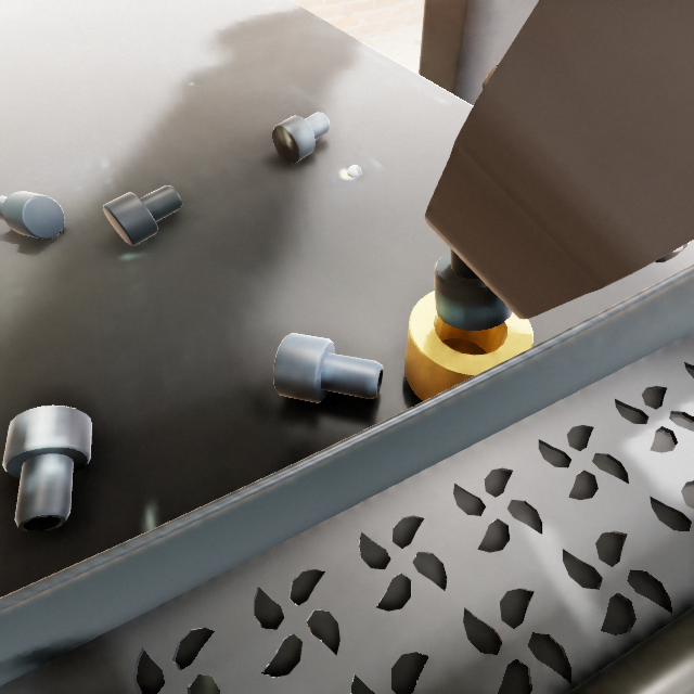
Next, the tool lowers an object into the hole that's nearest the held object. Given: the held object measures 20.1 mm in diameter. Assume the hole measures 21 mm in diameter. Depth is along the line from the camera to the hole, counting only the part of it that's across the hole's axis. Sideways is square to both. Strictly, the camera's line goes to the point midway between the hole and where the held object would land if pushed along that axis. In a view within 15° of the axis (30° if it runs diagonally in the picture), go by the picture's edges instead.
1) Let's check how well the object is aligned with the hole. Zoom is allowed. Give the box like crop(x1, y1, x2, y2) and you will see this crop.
crop(380, 240, 550, 410)
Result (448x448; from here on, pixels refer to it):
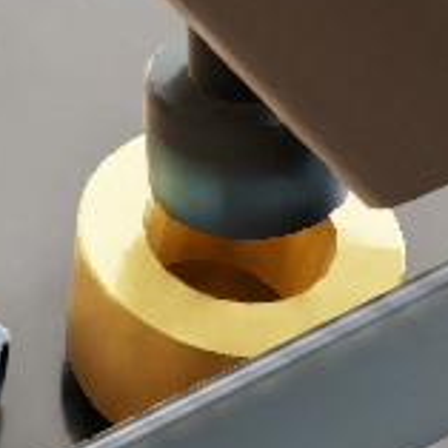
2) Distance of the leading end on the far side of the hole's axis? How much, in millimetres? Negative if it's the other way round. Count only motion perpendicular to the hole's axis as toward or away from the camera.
-1.9
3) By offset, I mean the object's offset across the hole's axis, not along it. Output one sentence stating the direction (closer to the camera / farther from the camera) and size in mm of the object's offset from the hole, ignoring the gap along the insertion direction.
The object is 1.9 mm closer to the camera.
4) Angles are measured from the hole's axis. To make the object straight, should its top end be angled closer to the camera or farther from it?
It should be angled closer to the camera.
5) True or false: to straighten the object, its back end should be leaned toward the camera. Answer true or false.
true
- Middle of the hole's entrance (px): (238,227)
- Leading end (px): (248,178)
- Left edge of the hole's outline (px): (145,203)
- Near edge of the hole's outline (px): (217,299)
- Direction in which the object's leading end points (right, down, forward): [0.19, 0.70, 0.69]
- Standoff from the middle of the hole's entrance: 9.6 mm
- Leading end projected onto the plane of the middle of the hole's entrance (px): (230,238)
